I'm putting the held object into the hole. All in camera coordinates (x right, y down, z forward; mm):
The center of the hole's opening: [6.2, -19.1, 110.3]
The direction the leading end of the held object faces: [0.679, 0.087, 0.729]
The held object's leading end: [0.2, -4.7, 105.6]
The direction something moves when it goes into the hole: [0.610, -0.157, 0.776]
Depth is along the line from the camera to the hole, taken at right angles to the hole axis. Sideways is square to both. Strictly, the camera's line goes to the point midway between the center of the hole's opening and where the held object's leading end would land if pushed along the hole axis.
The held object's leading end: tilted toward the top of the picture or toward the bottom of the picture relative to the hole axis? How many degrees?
down, 14.1 deg
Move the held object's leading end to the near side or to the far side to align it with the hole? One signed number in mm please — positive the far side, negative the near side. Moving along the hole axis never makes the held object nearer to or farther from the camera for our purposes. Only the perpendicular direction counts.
-2.3
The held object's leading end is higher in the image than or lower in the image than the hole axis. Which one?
lower
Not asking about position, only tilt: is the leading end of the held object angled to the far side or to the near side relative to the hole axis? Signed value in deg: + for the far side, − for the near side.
-4.5
